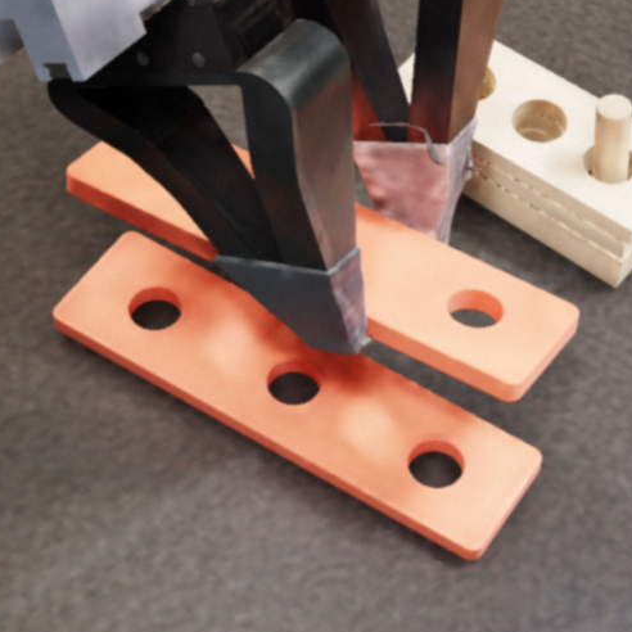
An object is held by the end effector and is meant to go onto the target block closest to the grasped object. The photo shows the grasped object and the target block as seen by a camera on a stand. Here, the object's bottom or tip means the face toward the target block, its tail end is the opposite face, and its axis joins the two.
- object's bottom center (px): [317, 260]
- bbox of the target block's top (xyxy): [46, 225, 547, 556]
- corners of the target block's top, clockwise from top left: [128, 225], [547, 452], [477, 556], [46, 314]
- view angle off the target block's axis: 33 degrees
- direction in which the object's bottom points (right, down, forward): [-0.13, 0.72, 0.69]
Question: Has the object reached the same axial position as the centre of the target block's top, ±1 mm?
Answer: no
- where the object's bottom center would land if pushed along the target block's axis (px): [315, 333]
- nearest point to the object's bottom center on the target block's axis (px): [294, 311]
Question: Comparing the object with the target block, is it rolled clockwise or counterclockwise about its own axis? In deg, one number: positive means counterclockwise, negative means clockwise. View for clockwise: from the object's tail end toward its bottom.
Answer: 0
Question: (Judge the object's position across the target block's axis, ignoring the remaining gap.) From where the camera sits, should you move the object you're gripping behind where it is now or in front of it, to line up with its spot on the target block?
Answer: In front
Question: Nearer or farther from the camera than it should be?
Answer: farther
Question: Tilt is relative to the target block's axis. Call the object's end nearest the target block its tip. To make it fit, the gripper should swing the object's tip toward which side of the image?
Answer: Right
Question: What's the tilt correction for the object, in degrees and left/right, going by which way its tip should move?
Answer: 4° right
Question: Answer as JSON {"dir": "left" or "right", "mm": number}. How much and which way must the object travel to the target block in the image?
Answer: {"dir": "left", "mm": 4.5}
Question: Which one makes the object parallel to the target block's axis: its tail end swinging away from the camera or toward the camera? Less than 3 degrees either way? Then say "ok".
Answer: toward
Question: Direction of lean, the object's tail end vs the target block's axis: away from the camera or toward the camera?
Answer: away
